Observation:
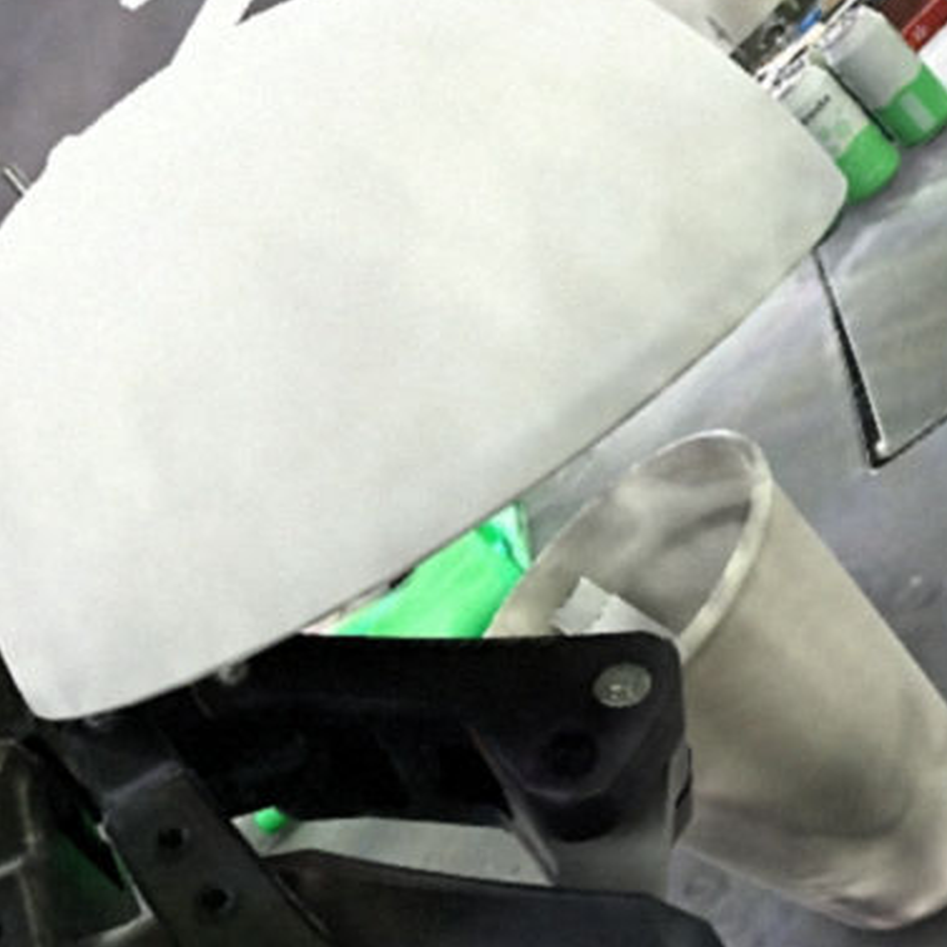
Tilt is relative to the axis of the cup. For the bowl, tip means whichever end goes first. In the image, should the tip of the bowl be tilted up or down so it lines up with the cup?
up

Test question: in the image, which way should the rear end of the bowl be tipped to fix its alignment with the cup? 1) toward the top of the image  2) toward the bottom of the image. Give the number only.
2

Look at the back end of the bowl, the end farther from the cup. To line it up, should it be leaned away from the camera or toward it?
Toward it

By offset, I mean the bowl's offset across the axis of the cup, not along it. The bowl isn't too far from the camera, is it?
No, it isn't.

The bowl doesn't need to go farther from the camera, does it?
Yes, it does.

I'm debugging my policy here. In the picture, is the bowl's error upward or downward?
Downward

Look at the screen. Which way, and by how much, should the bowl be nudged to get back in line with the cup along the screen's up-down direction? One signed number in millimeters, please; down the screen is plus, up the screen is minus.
-0.9 mm
